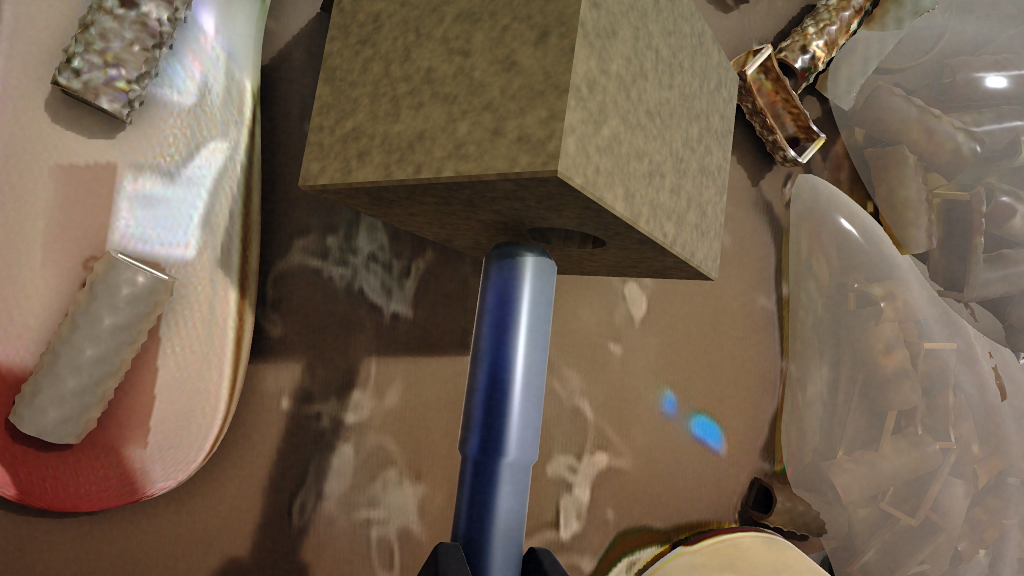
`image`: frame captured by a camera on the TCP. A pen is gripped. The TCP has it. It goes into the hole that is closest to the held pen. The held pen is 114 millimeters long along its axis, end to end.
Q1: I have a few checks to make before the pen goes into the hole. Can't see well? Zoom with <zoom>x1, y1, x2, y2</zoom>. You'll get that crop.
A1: <zoom>280, 80, 710, 510</zoom>
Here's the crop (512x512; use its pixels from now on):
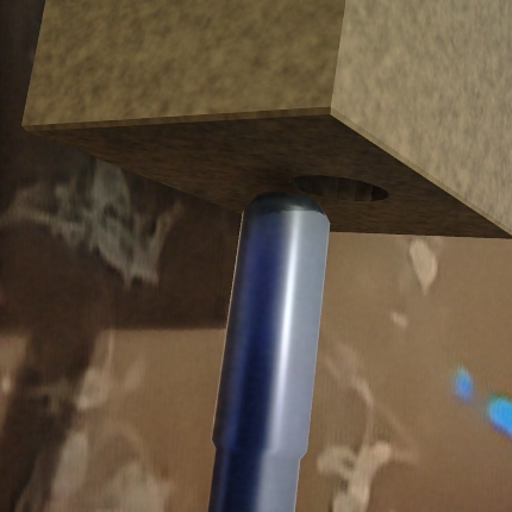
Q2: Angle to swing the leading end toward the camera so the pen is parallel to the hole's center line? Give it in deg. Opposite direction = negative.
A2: 5.9
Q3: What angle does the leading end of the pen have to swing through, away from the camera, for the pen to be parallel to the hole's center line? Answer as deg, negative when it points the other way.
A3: -5.9
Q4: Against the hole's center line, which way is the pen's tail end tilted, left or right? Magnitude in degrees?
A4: 1.7° right
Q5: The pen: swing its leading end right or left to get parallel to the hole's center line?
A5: Right
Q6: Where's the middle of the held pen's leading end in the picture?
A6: (288,202)
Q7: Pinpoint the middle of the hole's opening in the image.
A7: (339,189)
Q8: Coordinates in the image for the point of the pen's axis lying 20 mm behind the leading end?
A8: (271,339)
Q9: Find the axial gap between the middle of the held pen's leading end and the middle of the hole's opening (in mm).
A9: 3.1
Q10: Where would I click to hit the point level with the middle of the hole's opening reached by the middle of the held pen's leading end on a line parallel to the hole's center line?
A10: (291,181)
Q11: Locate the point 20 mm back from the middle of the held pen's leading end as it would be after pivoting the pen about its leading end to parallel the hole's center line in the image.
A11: (268,339)
